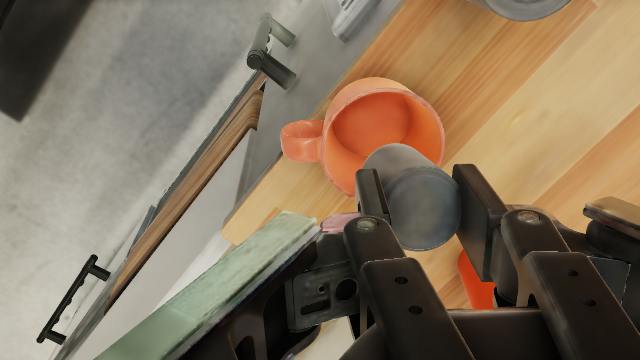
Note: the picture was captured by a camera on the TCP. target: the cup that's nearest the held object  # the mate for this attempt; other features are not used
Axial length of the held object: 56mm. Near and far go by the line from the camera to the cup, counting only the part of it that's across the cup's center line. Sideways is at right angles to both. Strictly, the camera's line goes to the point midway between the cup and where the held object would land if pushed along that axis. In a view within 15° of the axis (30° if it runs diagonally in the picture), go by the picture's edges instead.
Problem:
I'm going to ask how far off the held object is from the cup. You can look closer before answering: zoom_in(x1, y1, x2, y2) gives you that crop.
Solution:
zoom_in(160, 10, 470, 320)
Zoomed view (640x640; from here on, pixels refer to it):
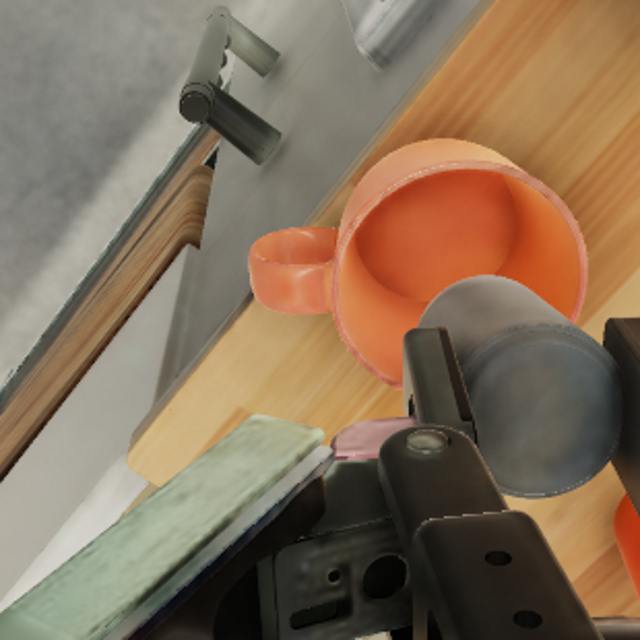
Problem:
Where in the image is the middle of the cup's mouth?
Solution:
x=459, y=287
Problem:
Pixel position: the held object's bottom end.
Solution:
x=484, y=344
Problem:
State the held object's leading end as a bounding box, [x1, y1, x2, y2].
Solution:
[413, 274, 554, 413]
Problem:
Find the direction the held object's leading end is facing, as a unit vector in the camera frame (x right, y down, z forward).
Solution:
[-0.01, -0.20, 0.98]
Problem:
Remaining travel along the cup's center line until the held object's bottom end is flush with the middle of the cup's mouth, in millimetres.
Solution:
29.4 mm
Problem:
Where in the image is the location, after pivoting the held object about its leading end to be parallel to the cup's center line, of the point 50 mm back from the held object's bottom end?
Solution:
x=541, y=487
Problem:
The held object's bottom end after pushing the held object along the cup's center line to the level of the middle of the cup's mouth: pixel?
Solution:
x=460, y=286
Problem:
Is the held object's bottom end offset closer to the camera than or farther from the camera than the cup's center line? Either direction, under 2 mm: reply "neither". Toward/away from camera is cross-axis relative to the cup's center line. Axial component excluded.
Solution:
neither
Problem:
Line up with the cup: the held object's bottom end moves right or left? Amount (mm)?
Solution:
left, 0.3 mm
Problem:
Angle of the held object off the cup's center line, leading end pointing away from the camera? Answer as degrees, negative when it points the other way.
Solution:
+15
